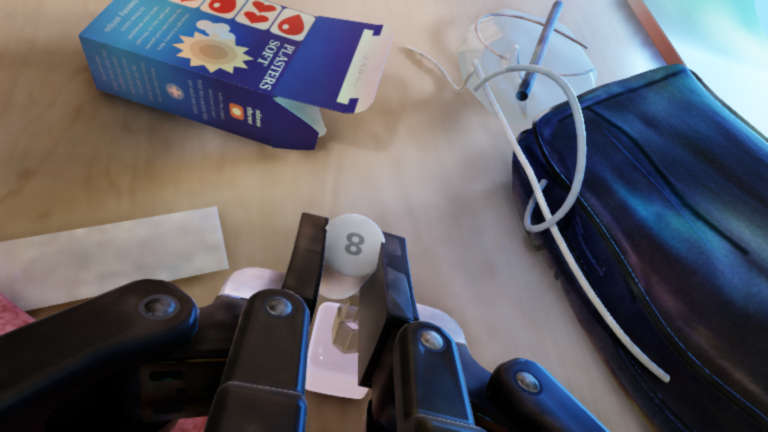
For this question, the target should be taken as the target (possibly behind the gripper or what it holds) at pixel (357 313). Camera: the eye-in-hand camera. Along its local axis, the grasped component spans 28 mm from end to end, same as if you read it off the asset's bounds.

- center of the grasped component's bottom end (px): [336, 271]
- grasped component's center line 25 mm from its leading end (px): [352, 247]
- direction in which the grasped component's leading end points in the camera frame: [-0.26, 0.36, 0.90]
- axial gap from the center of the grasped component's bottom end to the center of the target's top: 1.06 cm
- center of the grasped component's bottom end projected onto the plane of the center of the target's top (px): [333, 284]
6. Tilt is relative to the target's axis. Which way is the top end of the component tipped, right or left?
It's tipped right.
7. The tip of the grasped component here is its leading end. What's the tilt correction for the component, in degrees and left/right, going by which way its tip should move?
7° right
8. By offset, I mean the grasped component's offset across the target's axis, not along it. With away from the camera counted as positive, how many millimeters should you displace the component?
-7.5 mm
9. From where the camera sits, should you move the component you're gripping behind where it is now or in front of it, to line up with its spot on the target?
In front
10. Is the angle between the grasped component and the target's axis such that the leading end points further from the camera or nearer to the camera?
further
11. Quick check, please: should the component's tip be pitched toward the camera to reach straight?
Yes
